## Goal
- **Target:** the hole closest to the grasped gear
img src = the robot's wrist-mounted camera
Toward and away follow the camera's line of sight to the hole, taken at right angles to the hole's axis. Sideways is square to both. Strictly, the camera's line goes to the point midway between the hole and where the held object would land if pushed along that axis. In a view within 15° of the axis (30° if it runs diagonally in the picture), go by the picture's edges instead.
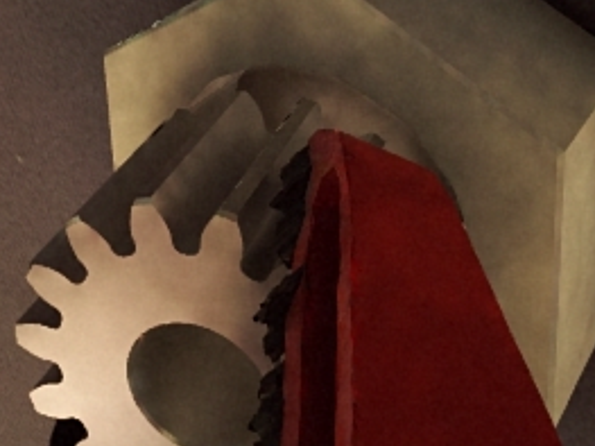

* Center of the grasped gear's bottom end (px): (281, 251)
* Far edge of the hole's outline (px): (222, 313)

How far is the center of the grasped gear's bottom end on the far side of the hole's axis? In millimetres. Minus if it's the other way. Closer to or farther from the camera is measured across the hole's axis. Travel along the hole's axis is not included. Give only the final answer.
0

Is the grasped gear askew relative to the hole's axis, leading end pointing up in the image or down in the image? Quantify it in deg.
9° up

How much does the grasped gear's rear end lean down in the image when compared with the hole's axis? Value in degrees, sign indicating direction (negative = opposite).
9

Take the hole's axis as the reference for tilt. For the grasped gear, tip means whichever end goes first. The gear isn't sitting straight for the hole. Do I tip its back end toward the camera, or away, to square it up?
Away

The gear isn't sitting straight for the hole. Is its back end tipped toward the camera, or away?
Toward
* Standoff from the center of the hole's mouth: 6 mm
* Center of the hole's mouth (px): (307, 229)
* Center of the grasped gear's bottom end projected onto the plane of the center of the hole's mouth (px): (305, 228)
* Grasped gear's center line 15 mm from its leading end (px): (235, 327)
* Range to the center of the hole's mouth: 13.9 cm
